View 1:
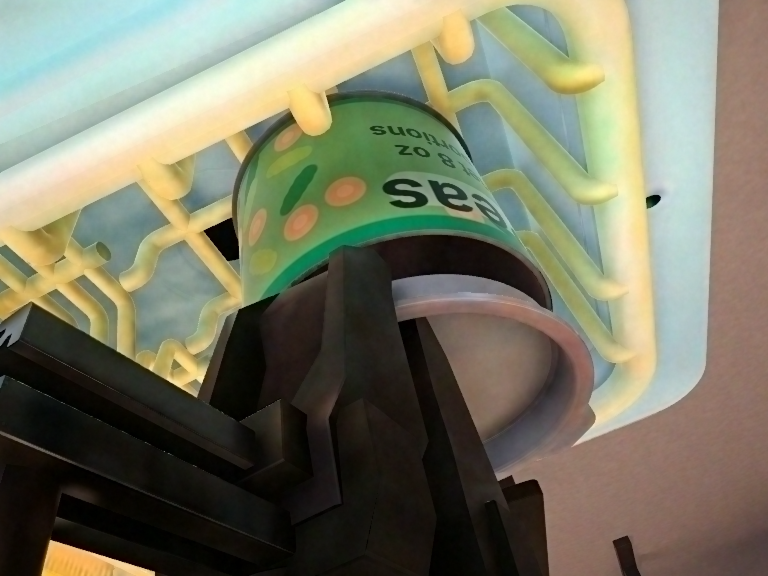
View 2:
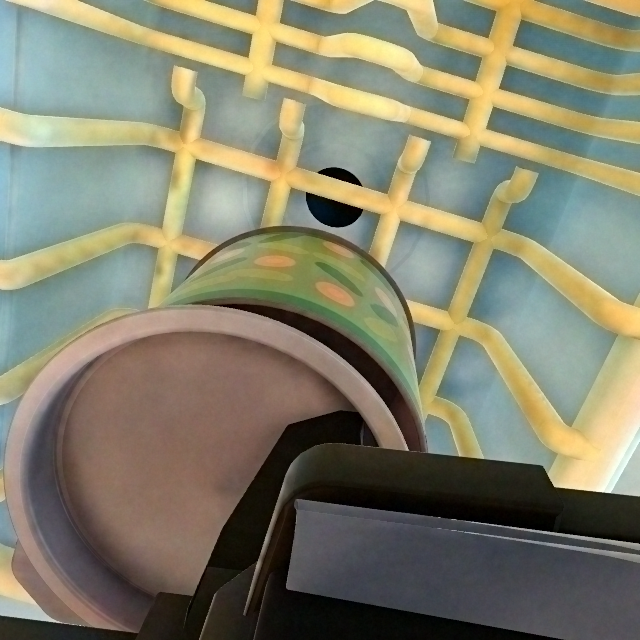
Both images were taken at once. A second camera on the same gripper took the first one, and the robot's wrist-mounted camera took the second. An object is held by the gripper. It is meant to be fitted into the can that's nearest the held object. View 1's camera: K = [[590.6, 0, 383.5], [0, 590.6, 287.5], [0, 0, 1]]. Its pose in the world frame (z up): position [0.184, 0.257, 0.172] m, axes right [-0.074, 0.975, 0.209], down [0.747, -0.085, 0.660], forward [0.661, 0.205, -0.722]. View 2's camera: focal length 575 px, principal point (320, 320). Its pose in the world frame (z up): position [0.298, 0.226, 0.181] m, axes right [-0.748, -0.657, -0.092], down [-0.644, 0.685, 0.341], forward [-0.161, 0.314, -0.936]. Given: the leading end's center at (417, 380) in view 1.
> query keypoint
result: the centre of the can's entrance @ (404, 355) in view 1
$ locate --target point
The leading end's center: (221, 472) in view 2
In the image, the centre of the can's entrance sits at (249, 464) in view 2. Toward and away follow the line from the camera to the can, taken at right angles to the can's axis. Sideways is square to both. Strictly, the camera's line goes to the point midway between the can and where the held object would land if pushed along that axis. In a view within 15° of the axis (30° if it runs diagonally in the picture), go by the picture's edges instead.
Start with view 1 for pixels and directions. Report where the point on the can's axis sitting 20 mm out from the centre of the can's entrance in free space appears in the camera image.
(430, 437)
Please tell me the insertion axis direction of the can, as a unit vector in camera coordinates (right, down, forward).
[-0.21, -0.66, 0.72]
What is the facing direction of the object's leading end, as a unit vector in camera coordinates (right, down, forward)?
[-0.15, -0.68, 0.72]
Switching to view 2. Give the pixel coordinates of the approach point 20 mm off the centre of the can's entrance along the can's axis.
(222, 542)
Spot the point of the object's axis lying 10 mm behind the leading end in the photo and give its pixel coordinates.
(206, 506)
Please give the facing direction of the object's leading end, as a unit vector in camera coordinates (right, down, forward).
[0.07, -0.29, 0.96]
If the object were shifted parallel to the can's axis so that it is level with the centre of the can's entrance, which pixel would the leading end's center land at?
(226, 460)
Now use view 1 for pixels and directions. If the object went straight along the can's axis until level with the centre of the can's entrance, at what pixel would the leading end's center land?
(413, 366)
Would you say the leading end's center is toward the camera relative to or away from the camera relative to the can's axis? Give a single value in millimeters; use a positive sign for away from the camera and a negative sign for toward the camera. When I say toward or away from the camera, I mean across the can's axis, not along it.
4.2
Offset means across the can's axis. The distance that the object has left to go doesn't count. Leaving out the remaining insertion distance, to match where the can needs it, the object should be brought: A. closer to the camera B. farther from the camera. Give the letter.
A
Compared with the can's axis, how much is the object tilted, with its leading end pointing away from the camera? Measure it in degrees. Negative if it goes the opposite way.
0
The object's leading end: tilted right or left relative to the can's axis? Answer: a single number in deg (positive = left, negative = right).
-4
